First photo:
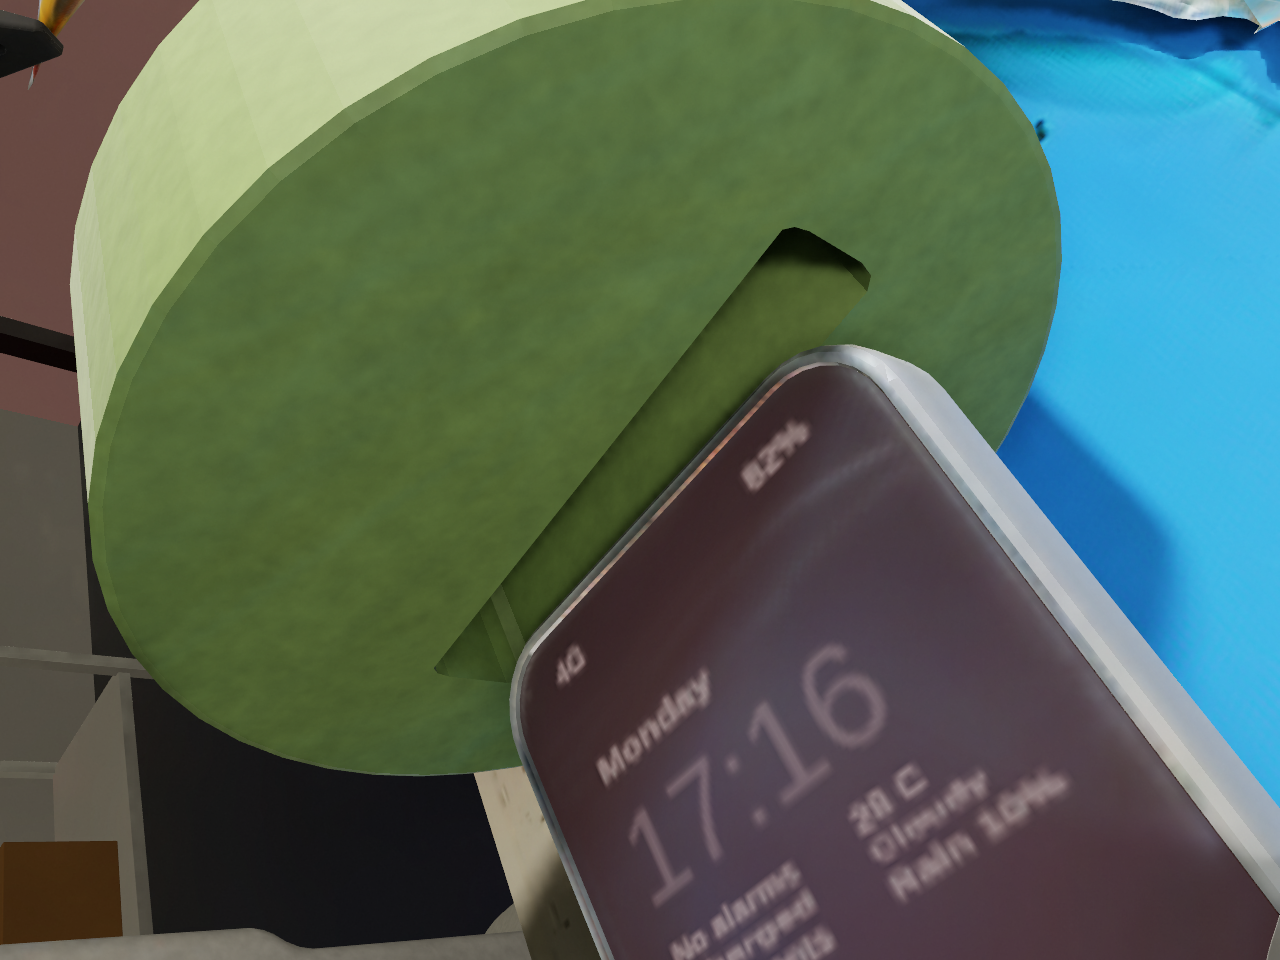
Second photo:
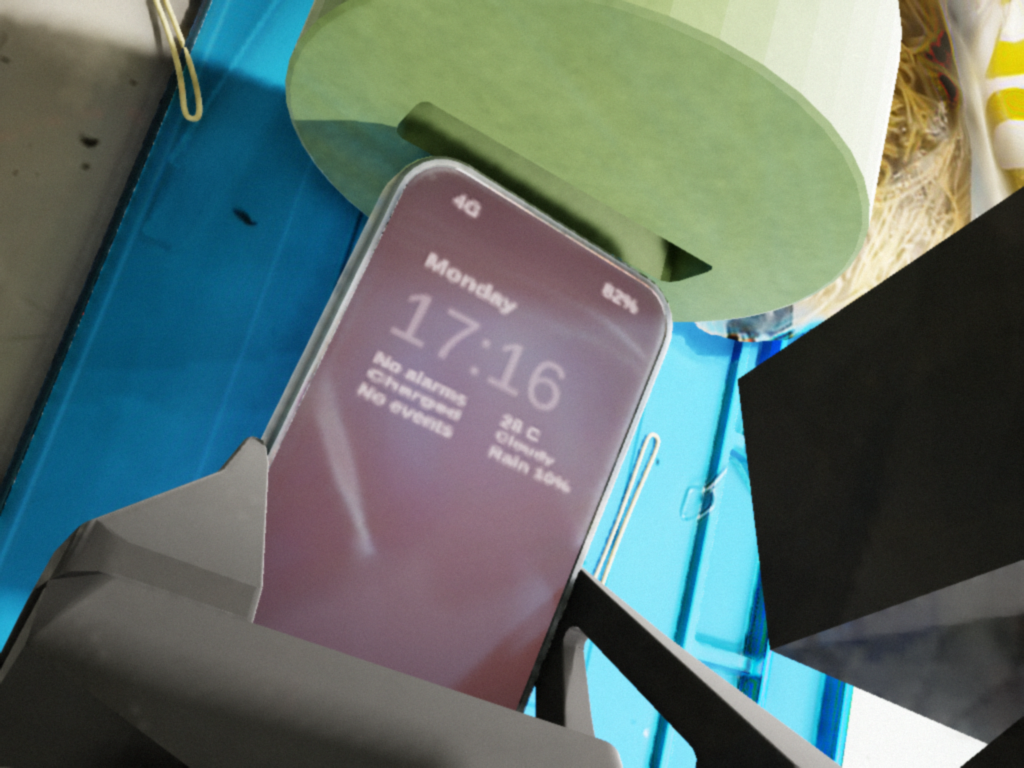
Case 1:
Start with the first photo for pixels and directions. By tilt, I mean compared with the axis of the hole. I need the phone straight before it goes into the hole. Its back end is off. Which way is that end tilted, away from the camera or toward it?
Away from the camera.
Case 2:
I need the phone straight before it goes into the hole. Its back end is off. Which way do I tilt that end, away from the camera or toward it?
Toward the camera.
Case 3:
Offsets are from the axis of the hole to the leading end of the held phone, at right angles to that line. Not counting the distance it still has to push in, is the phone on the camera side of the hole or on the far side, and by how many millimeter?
On the far side, 2 mm.
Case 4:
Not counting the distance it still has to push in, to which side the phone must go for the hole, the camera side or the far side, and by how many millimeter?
To the camera side, 2 mm.
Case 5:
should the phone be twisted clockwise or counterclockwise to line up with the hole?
clockwise
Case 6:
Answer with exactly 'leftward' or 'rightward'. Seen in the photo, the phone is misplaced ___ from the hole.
rightward
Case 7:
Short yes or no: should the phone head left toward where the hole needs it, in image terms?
Yes
